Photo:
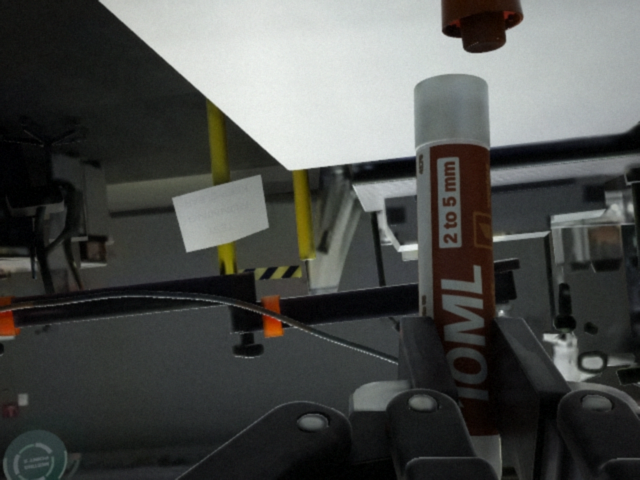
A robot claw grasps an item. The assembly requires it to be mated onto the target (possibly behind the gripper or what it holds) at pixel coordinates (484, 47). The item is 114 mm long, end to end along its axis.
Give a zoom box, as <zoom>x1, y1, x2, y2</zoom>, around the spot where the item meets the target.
<zoom>330, 0, 600, 270</zoom>
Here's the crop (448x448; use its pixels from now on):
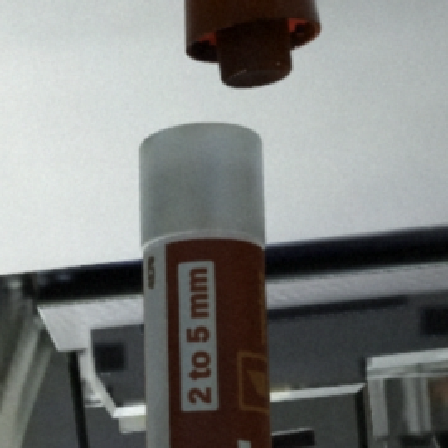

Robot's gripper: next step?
Swing the item's tail end 4 degrees to the right and 9 degrees further from the camera, pivoting on its leading end. Move the item 9 mm to the right and 4 mm nearer to the camera. Then push it straight on.
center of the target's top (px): [256, 78]
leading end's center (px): [200, 145]
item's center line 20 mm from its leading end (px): [203, 277]
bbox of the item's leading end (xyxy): [139, 121, 262, 167]
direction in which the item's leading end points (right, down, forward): [0.01, -0.98, 0.18]
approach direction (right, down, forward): [-0.10, -0.99, 0.05]
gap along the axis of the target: 7 mm
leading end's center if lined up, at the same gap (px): [262, 129]
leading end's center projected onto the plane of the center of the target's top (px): [194, 95]
